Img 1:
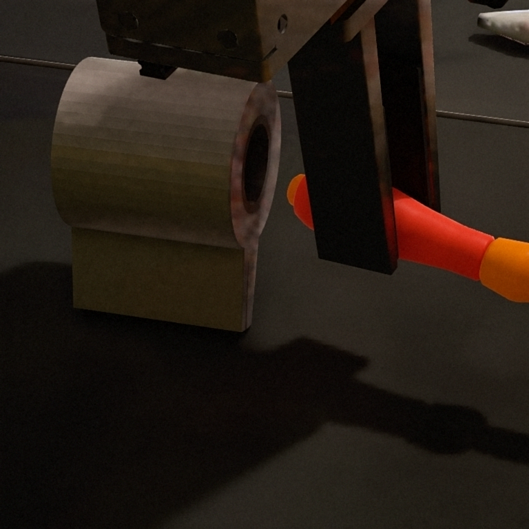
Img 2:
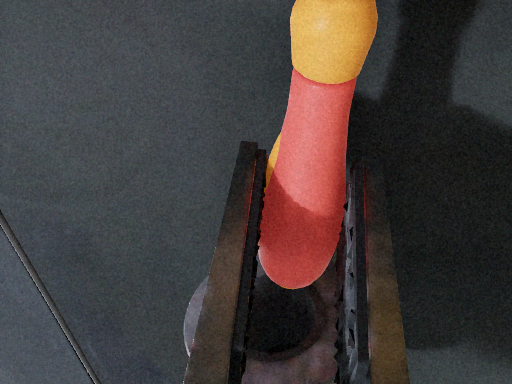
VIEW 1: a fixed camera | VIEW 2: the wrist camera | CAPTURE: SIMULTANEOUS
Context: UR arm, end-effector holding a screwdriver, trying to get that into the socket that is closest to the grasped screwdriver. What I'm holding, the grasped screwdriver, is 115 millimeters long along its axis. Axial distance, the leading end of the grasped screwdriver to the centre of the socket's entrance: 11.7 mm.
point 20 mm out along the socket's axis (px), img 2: (263, 269)
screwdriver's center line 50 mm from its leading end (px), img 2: (316, 123)
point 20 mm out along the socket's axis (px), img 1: (322, 171)
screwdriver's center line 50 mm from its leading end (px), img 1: (446, 244)
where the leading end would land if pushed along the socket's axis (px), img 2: (293, 307)
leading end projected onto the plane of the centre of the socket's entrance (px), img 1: (251, 182)
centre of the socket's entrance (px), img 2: (272, 315)
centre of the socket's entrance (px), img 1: (256, 163)
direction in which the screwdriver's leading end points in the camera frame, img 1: [-0.87, -0.34, 0.35]
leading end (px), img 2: (289, 281)
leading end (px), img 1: (290, 186)
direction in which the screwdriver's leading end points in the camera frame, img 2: [-0.08, 0.78, 0.62]
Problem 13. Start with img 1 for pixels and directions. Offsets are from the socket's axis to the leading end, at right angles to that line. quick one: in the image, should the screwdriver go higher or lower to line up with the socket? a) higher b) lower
a
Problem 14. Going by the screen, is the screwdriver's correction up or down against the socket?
The correction is up on the screen.
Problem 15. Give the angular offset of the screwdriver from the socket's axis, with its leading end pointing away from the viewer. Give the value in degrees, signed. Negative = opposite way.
+6
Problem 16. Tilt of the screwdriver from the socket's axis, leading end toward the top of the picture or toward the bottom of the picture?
up
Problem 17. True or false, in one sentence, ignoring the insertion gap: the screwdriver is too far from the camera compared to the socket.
False, it is not too far from the camera.
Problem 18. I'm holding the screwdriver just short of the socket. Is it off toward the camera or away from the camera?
It's off toward the camera.
